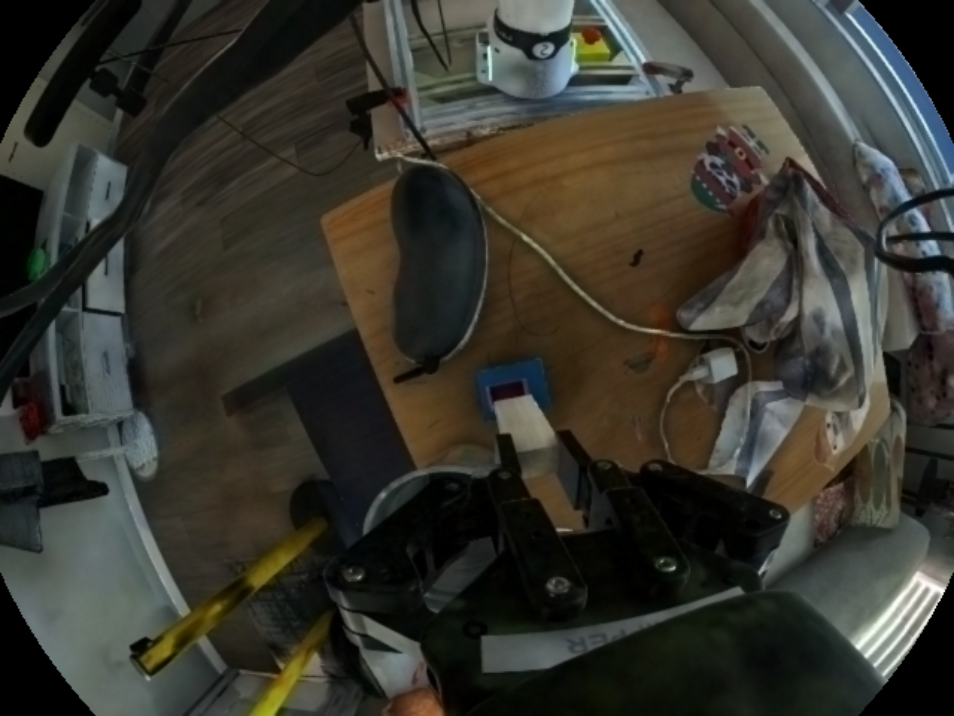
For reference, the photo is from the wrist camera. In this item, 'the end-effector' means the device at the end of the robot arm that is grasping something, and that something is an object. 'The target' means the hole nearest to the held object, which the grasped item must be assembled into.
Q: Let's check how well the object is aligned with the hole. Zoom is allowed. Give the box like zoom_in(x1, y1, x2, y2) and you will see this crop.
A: zoom_in(430, 350, 580, 500)
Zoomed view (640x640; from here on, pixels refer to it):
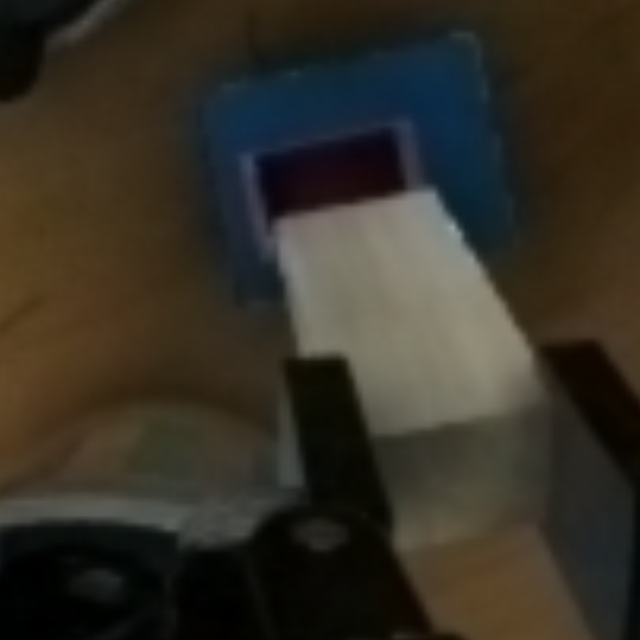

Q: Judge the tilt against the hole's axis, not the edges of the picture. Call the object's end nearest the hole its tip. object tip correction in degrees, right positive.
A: 5

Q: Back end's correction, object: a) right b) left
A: b

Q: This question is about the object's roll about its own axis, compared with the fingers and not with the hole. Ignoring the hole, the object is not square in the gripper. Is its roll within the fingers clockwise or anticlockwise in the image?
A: Anticlockwise

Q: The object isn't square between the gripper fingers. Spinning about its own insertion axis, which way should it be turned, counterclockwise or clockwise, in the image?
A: clockwise

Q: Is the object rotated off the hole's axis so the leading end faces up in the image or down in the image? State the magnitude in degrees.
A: 13° up

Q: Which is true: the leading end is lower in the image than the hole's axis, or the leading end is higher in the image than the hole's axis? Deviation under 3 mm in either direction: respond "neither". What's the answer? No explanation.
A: lower

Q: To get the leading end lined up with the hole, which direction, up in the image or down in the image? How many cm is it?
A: 0.72 cm up

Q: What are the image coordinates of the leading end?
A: (360, 247)

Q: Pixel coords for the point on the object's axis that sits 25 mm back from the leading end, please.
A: (385, 309)

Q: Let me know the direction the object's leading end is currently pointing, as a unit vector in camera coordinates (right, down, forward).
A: [-0.04, -0.20, 0.98]

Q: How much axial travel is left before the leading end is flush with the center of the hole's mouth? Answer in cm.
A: Hard to tell when looking along the axis: probably 0.50 to 3.20 cm. A look from the side would settle it.

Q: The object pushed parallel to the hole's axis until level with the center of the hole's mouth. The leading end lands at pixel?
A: (355, 234)
